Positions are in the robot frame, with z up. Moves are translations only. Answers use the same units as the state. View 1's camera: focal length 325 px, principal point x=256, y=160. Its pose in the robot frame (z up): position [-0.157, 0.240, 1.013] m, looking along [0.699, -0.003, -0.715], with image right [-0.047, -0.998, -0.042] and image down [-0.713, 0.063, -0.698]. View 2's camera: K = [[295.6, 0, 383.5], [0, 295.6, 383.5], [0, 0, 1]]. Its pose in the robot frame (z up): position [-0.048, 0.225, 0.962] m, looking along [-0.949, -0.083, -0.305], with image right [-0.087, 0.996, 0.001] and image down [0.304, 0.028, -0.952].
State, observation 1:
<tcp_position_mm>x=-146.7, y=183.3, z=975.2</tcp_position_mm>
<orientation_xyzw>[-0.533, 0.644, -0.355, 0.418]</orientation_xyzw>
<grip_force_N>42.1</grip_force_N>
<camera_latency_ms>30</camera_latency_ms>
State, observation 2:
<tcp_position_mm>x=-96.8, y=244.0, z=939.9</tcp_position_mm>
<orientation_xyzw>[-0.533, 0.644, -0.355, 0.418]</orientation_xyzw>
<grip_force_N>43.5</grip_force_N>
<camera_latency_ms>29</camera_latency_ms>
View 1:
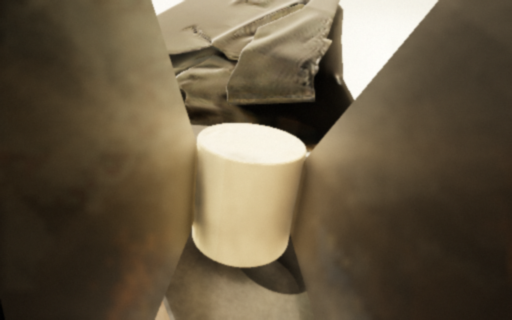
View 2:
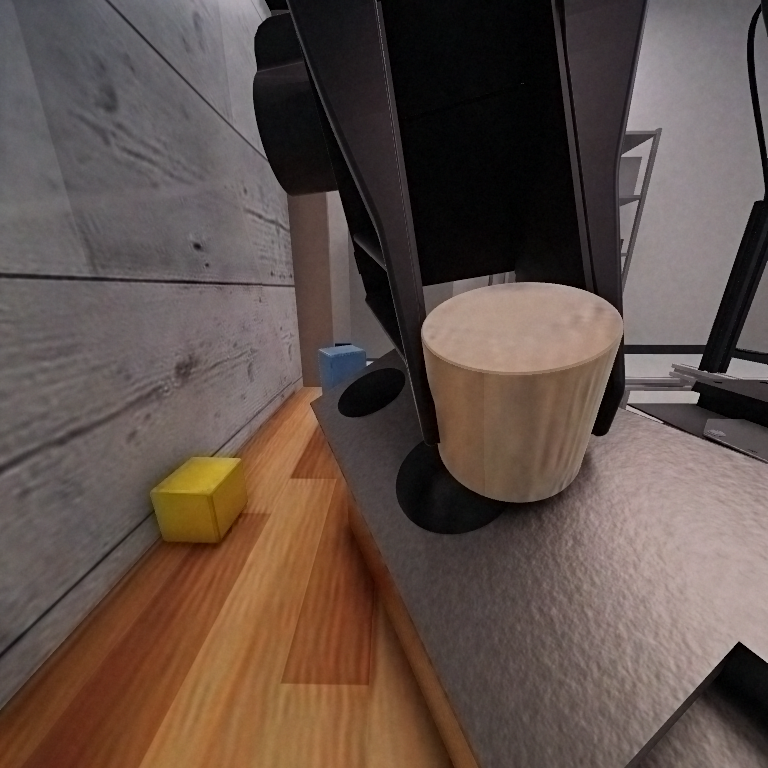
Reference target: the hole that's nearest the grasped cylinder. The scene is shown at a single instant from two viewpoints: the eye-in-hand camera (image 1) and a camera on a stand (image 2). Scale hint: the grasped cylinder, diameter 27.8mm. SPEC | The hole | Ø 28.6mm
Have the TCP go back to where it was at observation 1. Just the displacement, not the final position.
x=-49.9, y=-60.7, z=35.3
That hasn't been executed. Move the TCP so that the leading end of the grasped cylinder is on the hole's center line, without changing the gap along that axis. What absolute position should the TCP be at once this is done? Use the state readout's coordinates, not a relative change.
x=-97.4, y=232.1, z=934.9
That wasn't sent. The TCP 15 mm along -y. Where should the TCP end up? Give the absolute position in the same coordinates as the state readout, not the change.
x=-96.8, y=229.0, z=939.9
